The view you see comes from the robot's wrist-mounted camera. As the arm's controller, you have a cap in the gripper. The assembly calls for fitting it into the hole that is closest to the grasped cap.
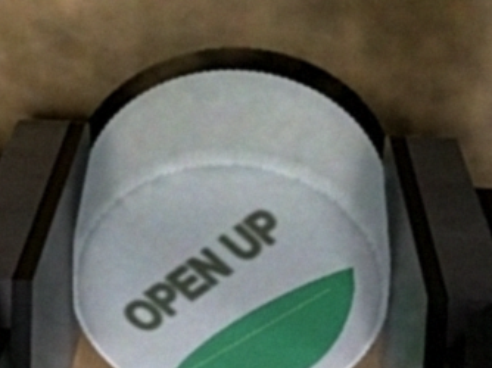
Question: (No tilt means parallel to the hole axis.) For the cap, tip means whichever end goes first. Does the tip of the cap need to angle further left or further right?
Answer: Further left
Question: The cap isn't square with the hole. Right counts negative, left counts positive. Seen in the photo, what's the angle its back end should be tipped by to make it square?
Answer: -4°
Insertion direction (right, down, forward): [-0.03, -0.39, 0.92]
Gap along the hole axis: 1.0 mm
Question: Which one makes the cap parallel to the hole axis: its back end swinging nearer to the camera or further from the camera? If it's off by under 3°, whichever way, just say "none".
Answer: none
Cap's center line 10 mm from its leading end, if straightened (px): (237, 262)
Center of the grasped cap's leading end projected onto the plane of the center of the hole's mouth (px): (234, 192)
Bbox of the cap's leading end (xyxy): [83, 69, 387, 318]
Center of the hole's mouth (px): (232, 188)
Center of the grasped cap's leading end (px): (234, 198)
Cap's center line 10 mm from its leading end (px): (230, 263)
